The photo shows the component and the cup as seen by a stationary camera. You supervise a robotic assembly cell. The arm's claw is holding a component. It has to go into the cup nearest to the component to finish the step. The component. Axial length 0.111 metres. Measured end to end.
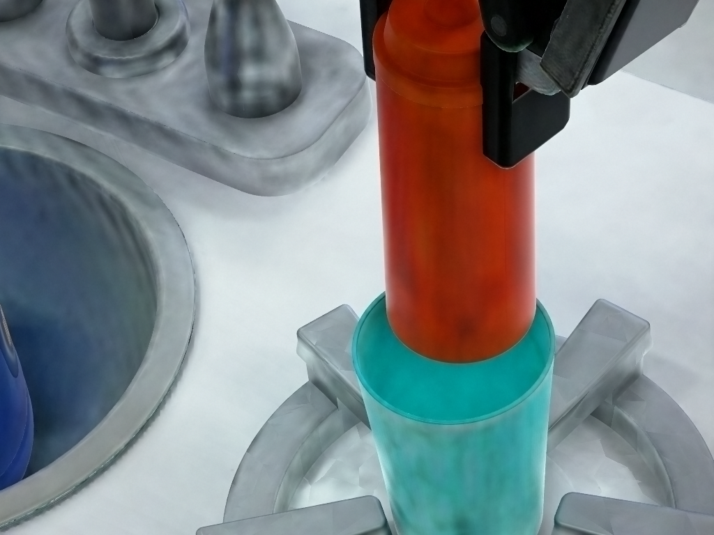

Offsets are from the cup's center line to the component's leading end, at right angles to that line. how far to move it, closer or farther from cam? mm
closer, 7.7 mm
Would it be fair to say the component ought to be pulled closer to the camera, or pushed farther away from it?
pulled
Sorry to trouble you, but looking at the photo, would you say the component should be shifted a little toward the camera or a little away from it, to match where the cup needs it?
toward
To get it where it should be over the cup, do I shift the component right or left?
left
